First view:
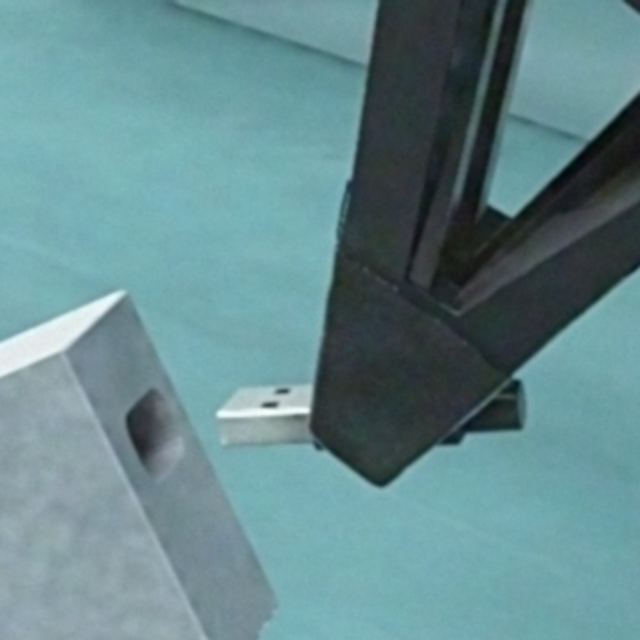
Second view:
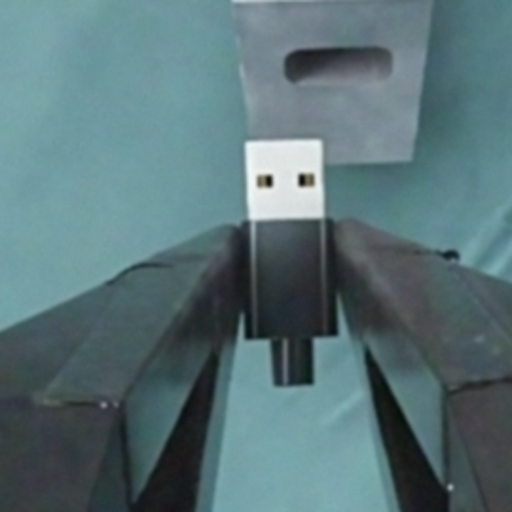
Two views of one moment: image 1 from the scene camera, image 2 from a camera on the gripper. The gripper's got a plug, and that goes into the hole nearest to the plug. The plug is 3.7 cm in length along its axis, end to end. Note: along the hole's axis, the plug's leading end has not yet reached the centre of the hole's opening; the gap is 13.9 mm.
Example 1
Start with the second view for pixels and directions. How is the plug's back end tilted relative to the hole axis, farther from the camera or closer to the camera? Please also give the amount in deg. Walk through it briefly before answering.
If it were straight, the plug would be seen about 59° from end-on
It's seen about 78° from end-on
Its back end leans 78 - 59 = 19° farther from the camera, so its leading end points closer to the camera
Final answer: 19° farther
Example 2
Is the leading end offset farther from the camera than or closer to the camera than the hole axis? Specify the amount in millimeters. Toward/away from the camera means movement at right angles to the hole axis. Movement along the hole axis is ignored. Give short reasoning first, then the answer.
The second view: leading end at [284, 144], hole at [338, 66]
The first view: leading end at [231, 417], hole at [155, 434]
Let g be the gap along the axis, d the offset away from the second view's camera, and s the offset to the right in the second view
s ≈ -9.0 mm
In the second view it looks 11.1 mm out along the axis: 0.82 g + 0.57 d + 0.02 s = 11.1
In the first view it looks 1.6 mm across the axis (down is positive): 0.98 d - 0.19 s = 1.6
Solving: g = 13.8 mm, d = -0.1 mm
Final answer: 0.1 mm closer
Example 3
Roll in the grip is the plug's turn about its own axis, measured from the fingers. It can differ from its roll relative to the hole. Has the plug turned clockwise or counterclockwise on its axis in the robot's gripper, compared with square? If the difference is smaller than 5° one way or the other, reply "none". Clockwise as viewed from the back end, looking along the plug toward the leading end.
none
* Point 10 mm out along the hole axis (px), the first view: [222, 407]
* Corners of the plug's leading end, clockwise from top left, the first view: [241, 387], [245, 421], [221, 448], [217, 413]
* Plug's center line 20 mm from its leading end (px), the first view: [387, 410]
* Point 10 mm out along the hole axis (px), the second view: [342, 120]
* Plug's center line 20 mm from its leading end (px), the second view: [289, 274]
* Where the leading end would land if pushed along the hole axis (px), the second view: [281, 68]
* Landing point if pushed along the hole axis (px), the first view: [136, 456]
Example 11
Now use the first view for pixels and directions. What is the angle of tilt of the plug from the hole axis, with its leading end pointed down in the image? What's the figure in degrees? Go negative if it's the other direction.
-19
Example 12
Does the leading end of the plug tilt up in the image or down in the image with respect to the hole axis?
Up
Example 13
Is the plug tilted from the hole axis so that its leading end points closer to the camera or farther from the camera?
Closer
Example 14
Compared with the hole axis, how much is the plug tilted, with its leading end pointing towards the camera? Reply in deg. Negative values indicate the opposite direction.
+3
